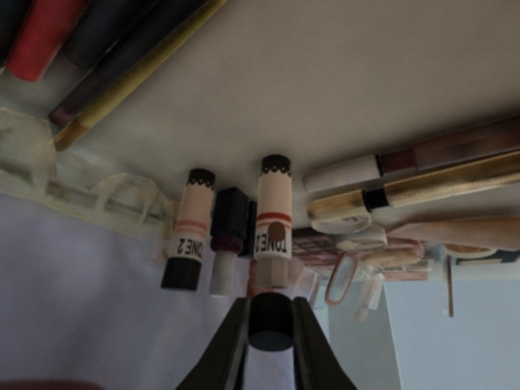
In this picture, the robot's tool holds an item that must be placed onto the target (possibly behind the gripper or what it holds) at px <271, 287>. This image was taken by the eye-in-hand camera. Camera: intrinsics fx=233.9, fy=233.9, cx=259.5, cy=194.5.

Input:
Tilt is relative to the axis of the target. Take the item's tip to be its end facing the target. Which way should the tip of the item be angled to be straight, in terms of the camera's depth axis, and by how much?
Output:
Toward the camera, 27°
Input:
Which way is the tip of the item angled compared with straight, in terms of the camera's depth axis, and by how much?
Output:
Away from the camera, 27°
